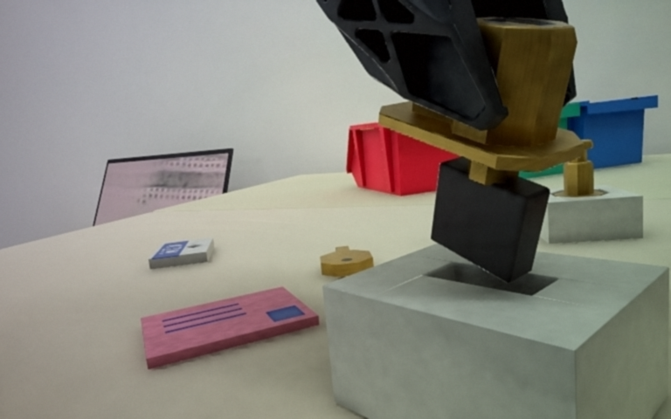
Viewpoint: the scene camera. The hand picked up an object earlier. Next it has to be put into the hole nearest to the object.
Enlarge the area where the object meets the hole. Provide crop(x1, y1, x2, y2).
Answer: crop(301, 0, 671, 370)
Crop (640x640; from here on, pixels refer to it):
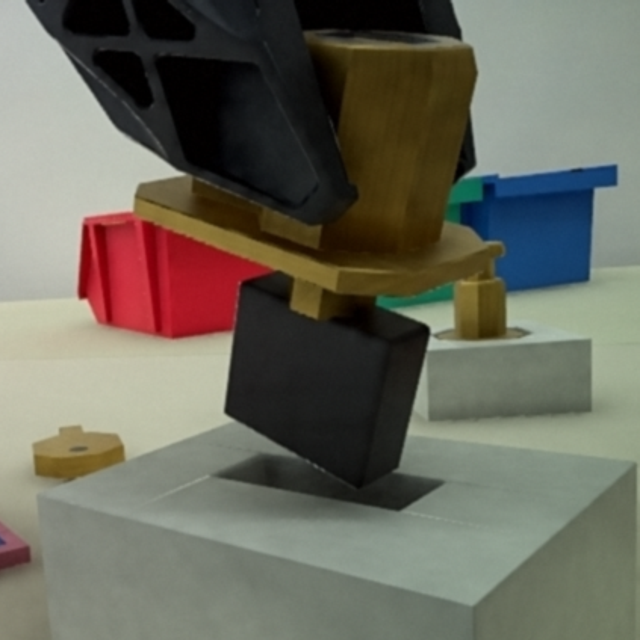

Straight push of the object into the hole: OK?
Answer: Not yet. Tilt the object's tail end 11 deg left and 16 deg away from the camera, pivoting on its bottom. Turn it 7 deg counterclockwise, as seen from its tail end. Shift the object 2 mm right and 2 mm toward the camera. Then guide it straight in.

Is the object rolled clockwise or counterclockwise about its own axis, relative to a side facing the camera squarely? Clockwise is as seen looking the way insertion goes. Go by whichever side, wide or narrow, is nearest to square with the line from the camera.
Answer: Clockwise

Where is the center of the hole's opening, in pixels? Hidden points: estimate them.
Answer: (322, 478)

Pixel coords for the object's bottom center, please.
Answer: (305, 442)

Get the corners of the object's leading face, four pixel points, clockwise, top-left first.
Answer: (218, 415), (261, 398), (401, 471), (357, 495)

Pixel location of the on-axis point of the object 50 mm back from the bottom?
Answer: (366, 98)

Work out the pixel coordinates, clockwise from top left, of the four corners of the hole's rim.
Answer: (211, 475), (262, 453), (444, 481), (398, 509)

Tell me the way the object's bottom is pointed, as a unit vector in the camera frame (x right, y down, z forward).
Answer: [-0.02, 0.89, 0.45]

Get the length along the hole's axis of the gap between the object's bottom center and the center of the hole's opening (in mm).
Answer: 5 mm

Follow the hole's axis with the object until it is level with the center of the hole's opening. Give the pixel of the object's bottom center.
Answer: (307, 474)

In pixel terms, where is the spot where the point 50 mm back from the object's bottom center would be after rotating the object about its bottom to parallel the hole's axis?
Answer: (287, 98)

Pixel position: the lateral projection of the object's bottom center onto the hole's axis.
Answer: (320, 444)
